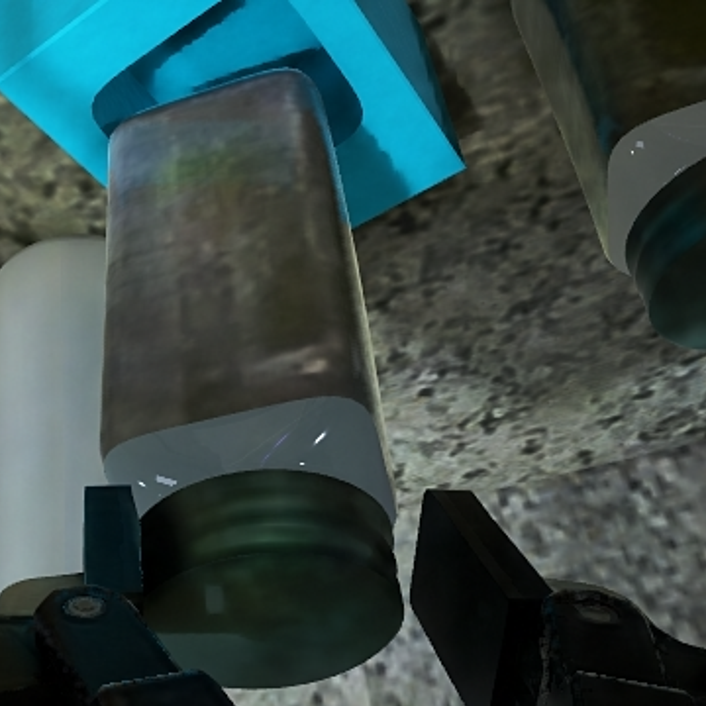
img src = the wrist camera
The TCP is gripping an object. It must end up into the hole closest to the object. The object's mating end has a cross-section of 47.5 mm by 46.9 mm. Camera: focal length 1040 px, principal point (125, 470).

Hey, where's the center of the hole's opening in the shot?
(228, 114)

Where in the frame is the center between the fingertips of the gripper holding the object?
(269, 542)

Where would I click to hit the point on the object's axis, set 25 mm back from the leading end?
(237, 245)

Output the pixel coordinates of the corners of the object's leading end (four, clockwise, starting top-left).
(98, 119), (308, 52), (347, 219), (163, 270)

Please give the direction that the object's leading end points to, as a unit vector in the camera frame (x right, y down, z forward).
[-0.01, -0.79, 0.61]

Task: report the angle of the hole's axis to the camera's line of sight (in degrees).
40.3 degrees

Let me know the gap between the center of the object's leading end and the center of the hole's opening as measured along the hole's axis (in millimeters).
5.9 mm

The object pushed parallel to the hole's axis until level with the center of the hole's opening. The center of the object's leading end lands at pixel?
(226, 153)

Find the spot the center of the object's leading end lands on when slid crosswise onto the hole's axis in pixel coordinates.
(231, 132)

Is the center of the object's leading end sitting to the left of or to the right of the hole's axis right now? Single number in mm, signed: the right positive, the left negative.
-1.9

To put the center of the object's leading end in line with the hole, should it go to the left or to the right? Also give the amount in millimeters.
right, 1.9 mm

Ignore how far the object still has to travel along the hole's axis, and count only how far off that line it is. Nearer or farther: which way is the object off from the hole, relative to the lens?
Farther

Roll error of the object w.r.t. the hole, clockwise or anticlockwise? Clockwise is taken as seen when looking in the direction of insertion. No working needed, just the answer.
clockwise

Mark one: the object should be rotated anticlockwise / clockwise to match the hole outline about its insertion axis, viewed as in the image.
anticlockwise

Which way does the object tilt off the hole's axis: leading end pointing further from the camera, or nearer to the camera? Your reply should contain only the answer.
further

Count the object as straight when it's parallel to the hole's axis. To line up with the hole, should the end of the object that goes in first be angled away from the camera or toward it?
toward

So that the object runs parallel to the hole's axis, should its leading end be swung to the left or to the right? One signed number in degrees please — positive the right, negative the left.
-1.0

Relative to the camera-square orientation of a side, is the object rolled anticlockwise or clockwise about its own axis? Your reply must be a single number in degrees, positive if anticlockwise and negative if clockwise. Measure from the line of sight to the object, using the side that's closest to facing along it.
9.2

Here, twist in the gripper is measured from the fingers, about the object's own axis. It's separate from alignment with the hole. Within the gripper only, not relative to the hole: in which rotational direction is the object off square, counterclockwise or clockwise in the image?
Counterclockwise

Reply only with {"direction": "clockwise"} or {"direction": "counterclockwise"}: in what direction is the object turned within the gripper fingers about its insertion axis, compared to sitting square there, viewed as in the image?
{"direction": "counterclockwise"}
